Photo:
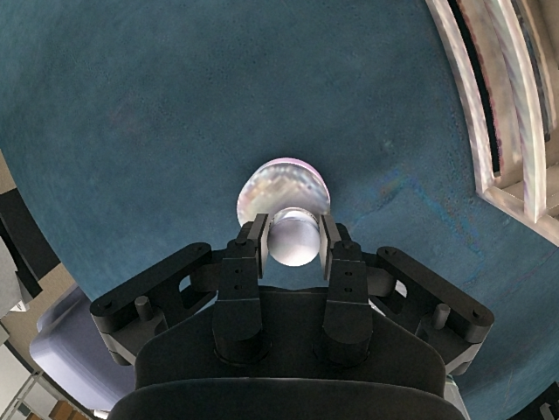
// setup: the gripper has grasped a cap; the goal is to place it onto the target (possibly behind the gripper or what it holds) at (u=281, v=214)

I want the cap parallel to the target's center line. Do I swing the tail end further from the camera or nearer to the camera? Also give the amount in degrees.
0 degrees
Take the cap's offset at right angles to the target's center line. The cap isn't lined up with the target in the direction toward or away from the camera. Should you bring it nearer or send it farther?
Nearer
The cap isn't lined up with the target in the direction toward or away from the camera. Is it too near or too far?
Too far
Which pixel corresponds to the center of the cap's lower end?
(294, 229)
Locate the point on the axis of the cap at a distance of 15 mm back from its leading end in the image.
(293, 240)
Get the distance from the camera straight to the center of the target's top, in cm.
16.9 cm
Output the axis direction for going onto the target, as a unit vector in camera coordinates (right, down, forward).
[0.06, -0.36, 0.93]
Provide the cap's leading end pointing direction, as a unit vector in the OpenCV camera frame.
[0.07, -0.35, 0.93]
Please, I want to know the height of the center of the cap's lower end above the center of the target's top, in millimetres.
7.8 mm
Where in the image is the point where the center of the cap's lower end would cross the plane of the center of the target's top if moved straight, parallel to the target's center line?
(294, 224)
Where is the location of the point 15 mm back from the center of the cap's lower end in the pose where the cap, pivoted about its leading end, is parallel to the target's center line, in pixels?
(293, 240)
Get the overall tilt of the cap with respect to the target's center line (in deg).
0 degrees
